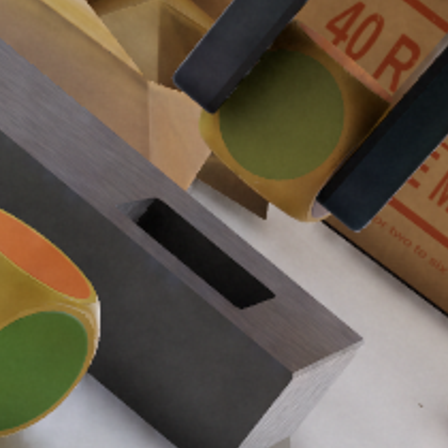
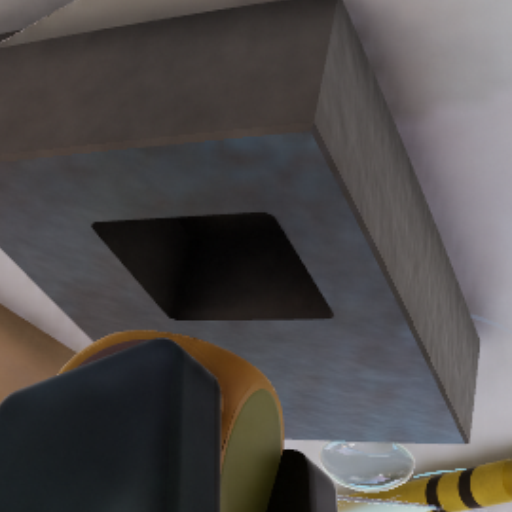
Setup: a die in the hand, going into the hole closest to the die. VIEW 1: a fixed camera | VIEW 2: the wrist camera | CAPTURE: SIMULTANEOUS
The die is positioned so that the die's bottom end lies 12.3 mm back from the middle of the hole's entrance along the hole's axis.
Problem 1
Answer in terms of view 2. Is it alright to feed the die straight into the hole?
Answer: Not yet. Tilt the die's rear end 4 deg right, pivoting on its leading end. Turn it 6 deg counterclockwise, as seen from its rear end. Then guide it straight in.
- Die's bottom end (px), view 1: (254, 178)
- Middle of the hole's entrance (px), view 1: (197, 251)
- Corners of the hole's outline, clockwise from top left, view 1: (112, 205), (157, 196), (278, 296), (239, 310)
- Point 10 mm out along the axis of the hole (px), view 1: (243, 192)
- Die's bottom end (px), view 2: (189, 374)
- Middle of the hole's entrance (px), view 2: (215, 272)
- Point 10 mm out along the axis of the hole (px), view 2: (195, 354)
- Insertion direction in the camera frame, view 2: [0.23, -0.82, 0.52]
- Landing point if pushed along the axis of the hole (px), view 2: (215, 272)
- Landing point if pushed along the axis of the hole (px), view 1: (197, 251)
